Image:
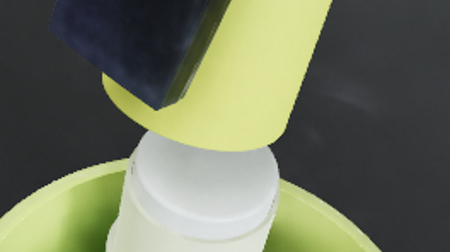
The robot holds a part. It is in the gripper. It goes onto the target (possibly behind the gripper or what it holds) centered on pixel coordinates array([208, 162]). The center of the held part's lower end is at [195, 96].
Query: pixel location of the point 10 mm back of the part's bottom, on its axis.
[212, 43]
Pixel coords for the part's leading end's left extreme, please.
[103, 68]
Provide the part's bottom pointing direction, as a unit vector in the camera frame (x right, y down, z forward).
[-0.31, 0.79, 0.52]
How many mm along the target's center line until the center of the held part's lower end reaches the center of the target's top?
12 mm
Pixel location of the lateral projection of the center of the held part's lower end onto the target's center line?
[221, 112]
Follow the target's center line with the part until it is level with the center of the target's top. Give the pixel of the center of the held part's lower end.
[184, 147]
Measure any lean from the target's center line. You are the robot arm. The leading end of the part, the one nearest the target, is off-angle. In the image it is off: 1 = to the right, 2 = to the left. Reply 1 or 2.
2
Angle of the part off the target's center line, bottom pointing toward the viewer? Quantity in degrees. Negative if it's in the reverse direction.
14
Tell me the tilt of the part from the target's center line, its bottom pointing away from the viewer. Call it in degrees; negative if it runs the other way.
-14
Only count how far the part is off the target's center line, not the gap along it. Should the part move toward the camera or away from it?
toward
